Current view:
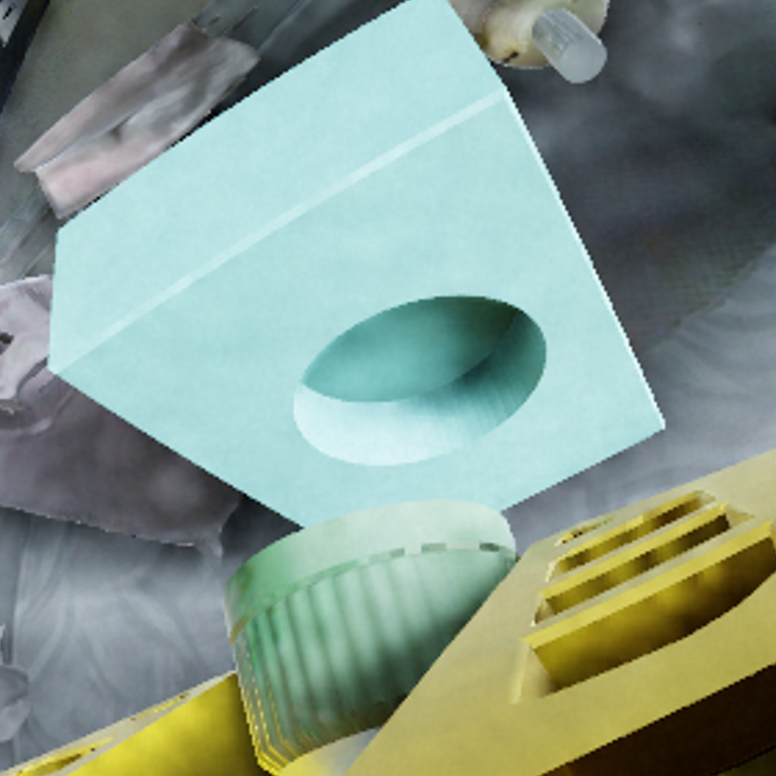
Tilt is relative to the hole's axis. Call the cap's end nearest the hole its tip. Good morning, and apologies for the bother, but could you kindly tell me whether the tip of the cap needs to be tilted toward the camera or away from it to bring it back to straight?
Away
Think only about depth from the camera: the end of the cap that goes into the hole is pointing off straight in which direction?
Toward the camera
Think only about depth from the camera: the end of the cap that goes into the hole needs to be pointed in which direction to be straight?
Away from the camera
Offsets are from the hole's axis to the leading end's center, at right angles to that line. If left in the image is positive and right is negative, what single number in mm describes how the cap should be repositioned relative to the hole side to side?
-11.3 mm
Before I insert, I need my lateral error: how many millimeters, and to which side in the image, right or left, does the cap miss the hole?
11.3 mm, left
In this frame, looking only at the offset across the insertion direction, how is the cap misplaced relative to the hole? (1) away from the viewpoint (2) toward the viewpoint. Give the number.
2
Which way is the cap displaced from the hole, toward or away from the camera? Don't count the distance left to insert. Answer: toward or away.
toward
